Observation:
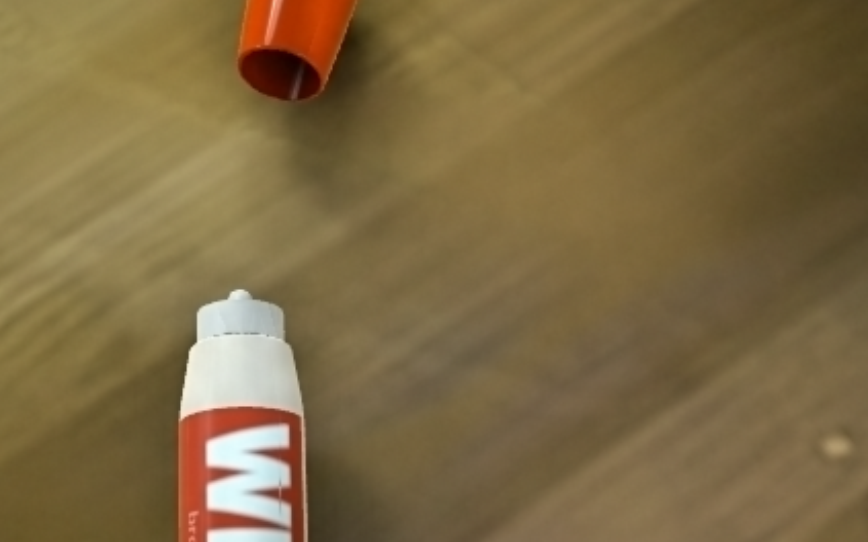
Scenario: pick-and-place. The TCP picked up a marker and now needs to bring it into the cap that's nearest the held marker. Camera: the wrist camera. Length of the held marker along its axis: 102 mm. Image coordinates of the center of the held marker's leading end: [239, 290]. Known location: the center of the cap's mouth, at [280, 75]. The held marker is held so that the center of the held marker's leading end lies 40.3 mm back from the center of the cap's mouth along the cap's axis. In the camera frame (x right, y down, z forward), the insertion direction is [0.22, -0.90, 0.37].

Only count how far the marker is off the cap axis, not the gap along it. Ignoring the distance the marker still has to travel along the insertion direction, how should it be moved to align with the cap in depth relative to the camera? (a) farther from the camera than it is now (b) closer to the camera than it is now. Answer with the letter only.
a
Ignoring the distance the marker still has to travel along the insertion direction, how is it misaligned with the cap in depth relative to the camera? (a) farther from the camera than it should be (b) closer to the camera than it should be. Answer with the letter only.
b
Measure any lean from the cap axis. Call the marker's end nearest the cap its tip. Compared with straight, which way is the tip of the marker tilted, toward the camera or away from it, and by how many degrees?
Toward the camera, 3.5°
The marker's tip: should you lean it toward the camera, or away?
away
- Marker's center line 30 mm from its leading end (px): [242, 488]
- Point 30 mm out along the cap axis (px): [235, 236]
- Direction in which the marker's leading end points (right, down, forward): [-0.02, -0.96, 0.28]
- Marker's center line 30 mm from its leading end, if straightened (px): [188, 478]
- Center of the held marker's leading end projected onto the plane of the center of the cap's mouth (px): [300, 67]
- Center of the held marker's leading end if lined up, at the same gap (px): [219, 295]
